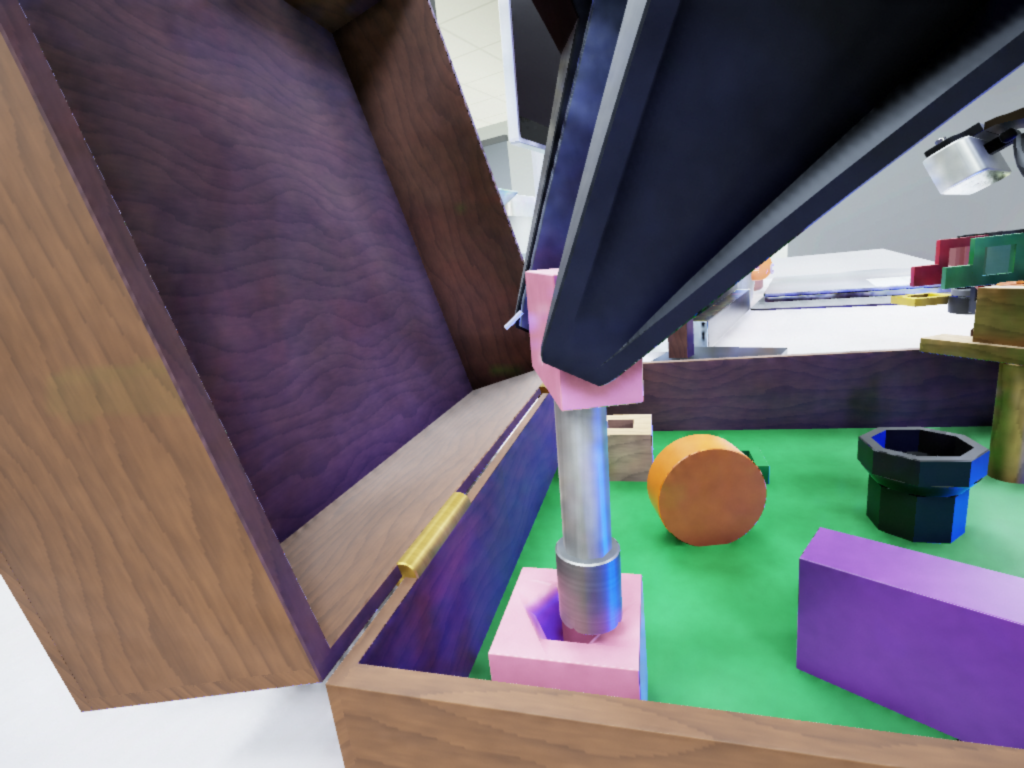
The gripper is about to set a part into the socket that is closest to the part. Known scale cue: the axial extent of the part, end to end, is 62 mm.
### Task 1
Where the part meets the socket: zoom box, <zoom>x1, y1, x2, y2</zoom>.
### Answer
<zoom>480, 300, 810, 630</zoom>
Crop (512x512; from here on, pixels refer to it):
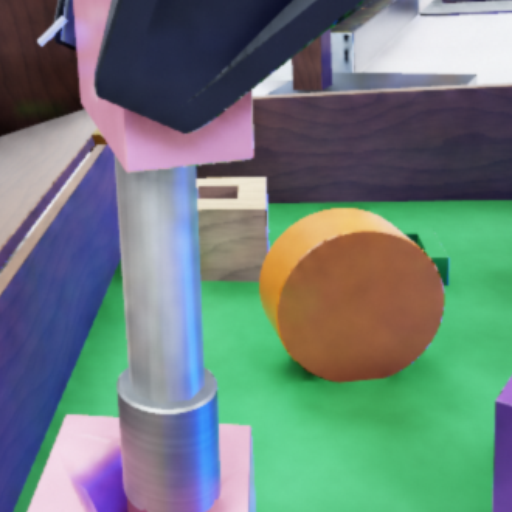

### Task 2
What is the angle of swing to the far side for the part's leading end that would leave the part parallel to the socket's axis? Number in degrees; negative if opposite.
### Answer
-0.4

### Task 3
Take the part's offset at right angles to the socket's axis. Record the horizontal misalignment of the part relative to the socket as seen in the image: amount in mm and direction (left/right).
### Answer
3 mm right

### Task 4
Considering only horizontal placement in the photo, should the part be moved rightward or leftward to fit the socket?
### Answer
It should be moved leftward.

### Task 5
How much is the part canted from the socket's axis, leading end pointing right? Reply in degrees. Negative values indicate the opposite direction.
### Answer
-1.4

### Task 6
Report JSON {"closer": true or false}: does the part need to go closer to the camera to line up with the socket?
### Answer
{"closer": false}

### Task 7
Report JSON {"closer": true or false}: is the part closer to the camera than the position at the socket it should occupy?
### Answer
{"closer": true}

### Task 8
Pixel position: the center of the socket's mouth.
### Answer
[142, 480]

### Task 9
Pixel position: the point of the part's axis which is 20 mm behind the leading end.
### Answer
[163, 334]

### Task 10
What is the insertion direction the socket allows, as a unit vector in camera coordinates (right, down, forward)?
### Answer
[0.11, 0.97, 0.23]

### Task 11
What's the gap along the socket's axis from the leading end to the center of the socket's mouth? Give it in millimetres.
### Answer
2 mm

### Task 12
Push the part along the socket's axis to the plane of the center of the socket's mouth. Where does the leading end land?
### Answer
[173, 501]

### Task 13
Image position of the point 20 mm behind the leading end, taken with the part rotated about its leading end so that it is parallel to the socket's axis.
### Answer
[159, 333]
